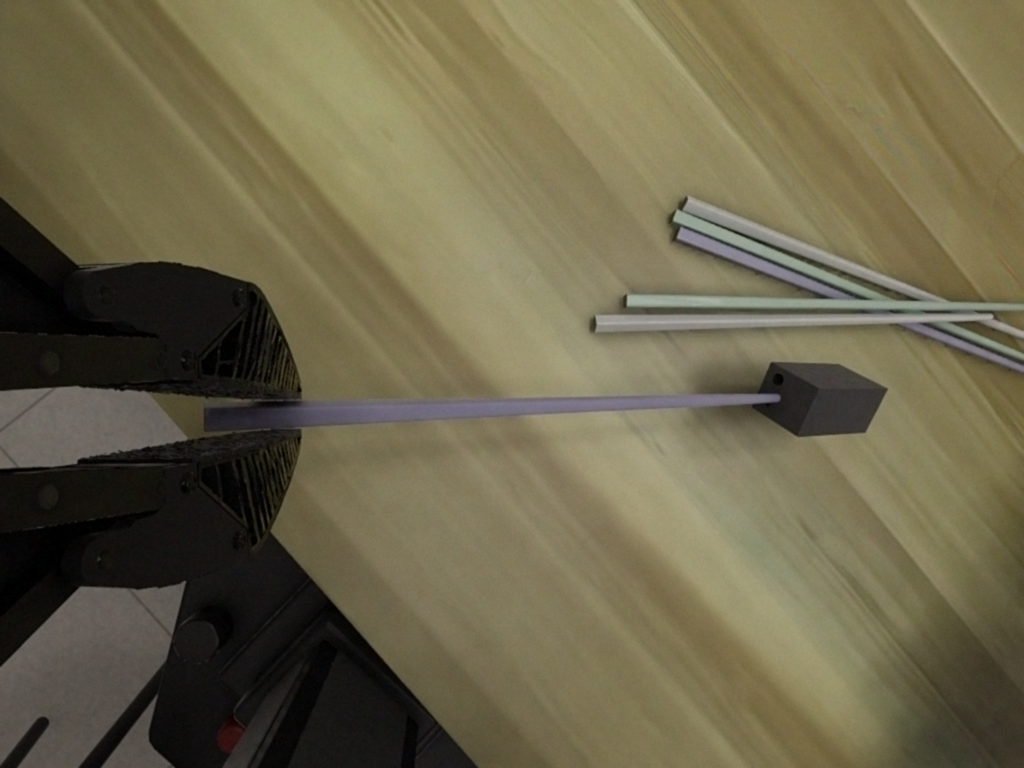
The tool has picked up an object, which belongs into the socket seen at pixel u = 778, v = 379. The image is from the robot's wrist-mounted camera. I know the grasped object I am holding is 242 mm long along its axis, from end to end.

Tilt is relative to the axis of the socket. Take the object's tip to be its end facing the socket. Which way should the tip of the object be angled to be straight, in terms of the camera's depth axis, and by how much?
Away from the camera, 4°
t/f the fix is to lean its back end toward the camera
true
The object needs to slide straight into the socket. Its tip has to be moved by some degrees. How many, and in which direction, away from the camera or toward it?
4 degrees, away from the camera.
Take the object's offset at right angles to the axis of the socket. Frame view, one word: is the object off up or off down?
down
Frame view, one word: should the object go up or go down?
up
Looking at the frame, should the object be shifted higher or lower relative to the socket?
Higher
